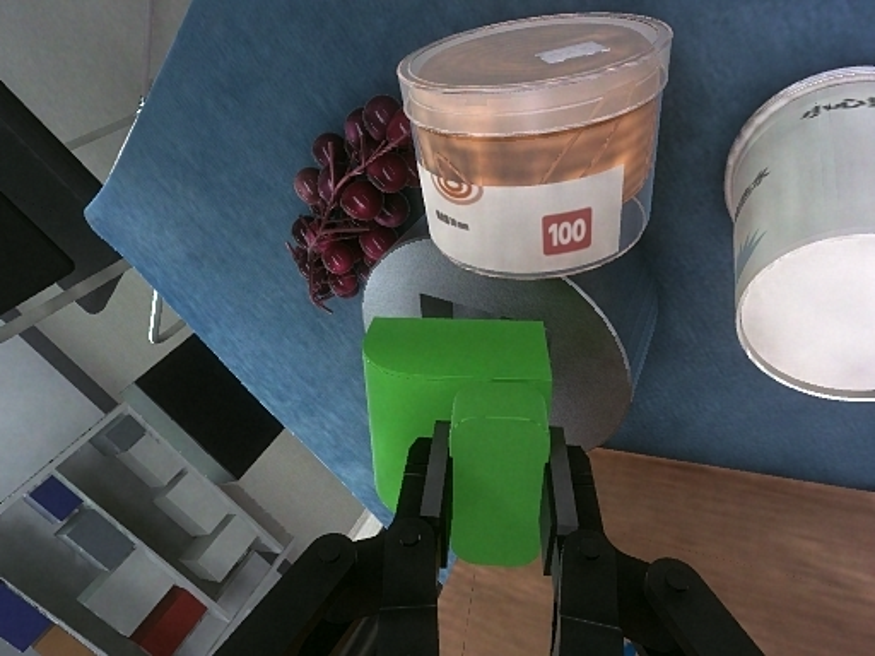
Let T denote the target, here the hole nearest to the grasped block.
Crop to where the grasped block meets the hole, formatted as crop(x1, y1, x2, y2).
crop(240, 90, 700, 550)
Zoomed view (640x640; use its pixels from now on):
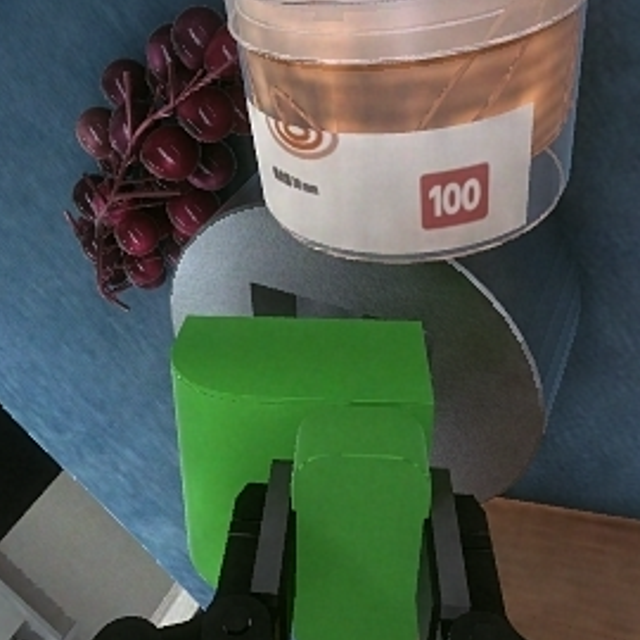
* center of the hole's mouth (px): (337, 377)
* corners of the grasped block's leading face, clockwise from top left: (186, 314), (421, 320), (406, 507), (201, 497)
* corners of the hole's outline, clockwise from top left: (249, 281), (435, 333), (418, 467), (261, 411)
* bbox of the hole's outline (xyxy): [249, 281, 435, 467]
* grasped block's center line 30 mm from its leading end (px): (294, 485)
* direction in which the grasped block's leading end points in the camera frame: [0.10, -0.46, 0.88]
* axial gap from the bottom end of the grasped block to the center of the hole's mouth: 40.4 mm
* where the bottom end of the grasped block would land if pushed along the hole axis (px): (358, 328)
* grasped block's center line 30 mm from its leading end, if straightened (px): (250, 497)
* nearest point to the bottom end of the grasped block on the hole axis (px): (283, 464)
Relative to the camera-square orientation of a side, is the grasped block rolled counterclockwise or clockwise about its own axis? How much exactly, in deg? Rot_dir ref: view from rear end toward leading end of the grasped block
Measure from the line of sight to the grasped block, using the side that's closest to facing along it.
counterclockwise, 6 degrees
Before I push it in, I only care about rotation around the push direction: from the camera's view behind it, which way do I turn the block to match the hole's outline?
Clockwise
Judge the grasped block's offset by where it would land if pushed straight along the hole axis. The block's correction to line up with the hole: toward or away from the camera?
Away
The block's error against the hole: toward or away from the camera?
Toward
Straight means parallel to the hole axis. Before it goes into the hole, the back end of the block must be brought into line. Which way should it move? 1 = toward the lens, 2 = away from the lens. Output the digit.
2
